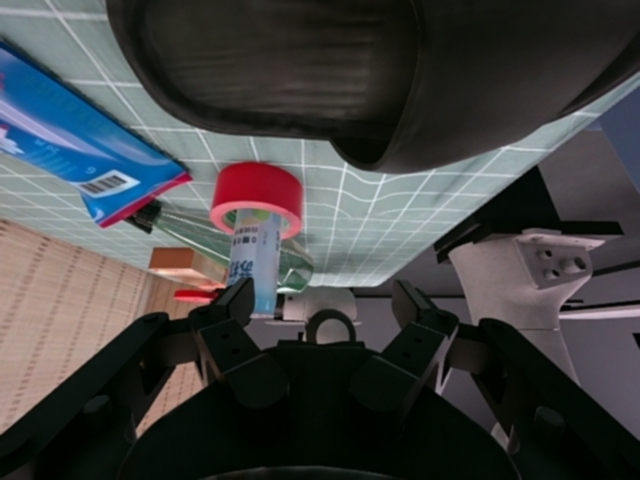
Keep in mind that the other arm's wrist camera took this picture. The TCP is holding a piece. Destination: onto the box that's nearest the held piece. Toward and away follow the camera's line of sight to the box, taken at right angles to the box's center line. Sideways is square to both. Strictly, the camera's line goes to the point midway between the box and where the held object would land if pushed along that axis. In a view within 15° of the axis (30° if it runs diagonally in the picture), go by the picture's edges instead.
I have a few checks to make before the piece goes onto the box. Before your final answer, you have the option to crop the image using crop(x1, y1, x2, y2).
crop(100, 200, 270, 370)
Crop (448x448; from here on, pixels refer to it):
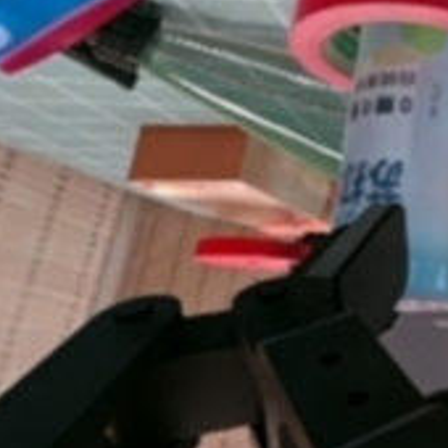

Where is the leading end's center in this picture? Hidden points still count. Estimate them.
[258, 245]

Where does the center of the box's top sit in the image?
[255, 213]

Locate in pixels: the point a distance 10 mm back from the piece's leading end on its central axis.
[255, 257]

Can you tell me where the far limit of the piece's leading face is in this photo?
[256, 252]

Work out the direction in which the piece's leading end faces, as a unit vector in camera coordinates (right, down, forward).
[0.01, -0.93, 0.37]

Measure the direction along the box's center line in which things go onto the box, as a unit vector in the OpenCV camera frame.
[0.01, -0.93, 0.37]

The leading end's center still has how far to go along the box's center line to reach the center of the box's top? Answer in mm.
29.1 mm

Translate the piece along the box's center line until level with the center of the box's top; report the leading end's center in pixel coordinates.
[264, 213]

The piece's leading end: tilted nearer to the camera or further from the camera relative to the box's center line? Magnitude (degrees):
0 deg
